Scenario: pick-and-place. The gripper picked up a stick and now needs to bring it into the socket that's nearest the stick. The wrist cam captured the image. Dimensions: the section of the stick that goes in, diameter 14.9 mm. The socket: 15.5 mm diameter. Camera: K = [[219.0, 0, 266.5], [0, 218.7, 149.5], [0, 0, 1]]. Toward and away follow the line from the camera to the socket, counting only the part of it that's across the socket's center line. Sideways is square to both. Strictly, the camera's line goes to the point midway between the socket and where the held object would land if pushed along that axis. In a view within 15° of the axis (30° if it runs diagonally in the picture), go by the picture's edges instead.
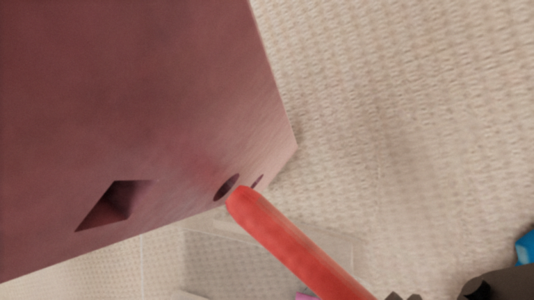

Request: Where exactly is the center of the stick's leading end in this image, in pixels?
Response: (232, 193)

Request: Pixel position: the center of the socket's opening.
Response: (226, 187)

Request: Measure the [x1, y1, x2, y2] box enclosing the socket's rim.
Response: [213, 173, 239, 201]

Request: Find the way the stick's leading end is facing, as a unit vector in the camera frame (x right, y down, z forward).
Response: [-0.74, -0.66, 0.10]

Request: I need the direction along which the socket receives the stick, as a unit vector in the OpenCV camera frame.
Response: [-0.76, -0.62, 0.21]

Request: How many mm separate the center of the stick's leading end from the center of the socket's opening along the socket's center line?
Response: 4 mm

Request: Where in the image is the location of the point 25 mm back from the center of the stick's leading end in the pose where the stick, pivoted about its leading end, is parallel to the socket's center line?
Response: (279, 236)

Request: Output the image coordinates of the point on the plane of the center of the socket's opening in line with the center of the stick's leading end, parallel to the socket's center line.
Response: (225, 186)

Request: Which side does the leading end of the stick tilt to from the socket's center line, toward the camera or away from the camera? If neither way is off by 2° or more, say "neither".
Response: Toward

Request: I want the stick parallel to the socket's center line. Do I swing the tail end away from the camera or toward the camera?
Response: Toward

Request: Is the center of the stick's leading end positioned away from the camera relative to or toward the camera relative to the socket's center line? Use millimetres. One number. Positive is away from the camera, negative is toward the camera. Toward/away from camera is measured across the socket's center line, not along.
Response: -4

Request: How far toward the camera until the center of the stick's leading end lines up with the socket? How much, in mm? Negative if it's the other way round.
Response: -4
